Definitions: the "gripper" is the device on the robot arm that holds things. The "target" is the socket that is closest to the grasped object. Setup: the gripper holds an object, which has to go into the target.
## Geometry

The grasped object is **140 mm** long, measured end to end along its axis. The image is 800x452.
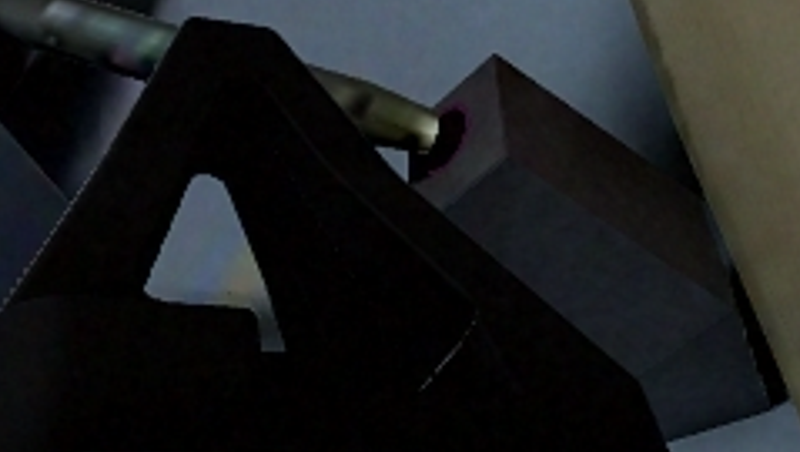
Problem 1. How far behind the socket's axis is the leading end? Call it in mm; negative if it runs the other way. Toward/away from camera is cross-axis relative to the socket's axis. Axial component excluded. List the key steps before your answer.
Leading end at (431, 131), socket at (443, 139)
Gap along the axis ≈ 4.1 mm
Pushed straight in, it lands at (451, 145)
Its miss has a component of 9.8 px toward the viewer
Scale that way ≈ 3.19 px/mm
Offset = 9.8 / 3.19 = 3.1 mm
=> -3.1
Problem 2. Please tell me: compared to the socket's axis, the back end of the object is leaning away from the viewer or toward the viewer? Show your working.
If it were straight, the object would be seen about 62° from end-on
It's seen about 74° from end-on
Its back end leans 74 - 62 = 12° away from the viewer, so its leading end points toward the viewer
=> Away
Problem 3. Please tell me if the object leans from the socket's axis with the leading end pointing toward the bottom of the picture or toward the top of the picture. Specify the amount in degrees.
17° up
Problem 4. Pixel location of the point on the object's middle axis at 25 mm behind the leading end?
(275, 86)
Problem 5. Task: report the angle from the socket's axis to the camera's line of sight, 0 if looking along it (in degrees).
62
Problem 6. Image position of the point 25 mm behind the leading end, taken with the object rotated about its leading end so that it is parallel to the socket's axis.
(302, 45)
